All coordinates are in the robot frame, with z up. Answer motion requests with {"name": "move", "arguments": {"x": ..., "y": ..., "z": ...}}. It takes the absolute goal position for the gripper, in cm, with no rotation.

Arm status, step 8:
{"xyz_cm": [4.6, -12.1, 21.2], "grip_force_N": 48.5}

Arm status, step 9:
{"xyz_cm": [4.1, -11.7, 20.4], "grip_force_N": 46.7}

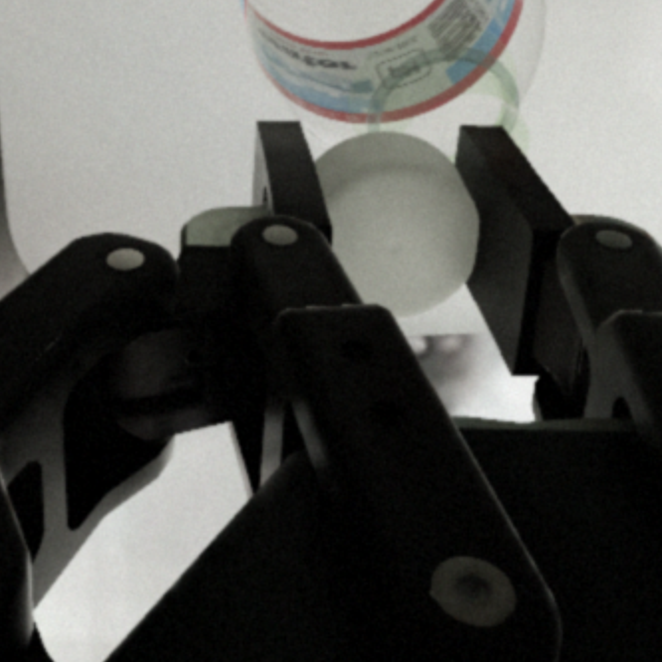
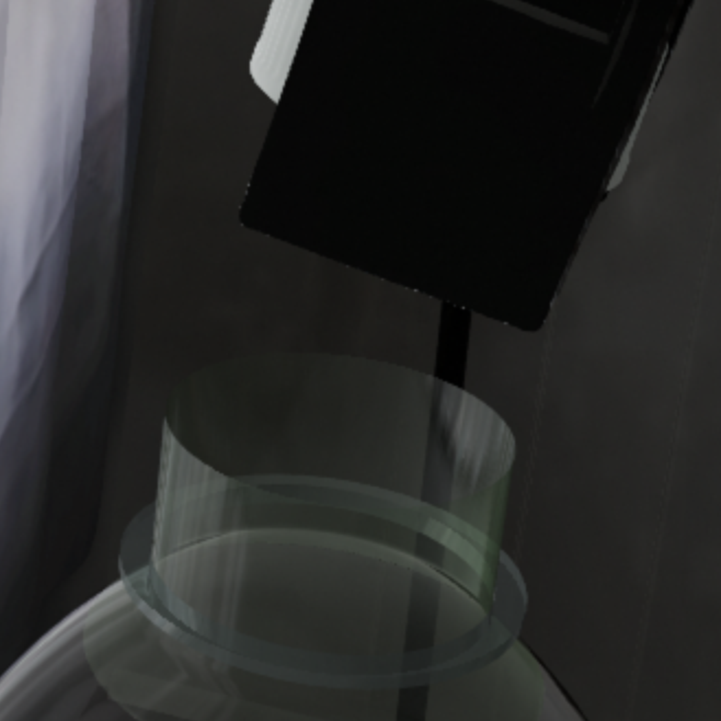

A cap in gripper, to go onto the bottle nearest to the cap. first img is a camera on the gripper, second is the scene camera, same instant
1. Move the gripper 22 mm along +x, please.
{"name": "move", "arguments": {"x": 6.3, "y": -11.7, "z": 20.4}}
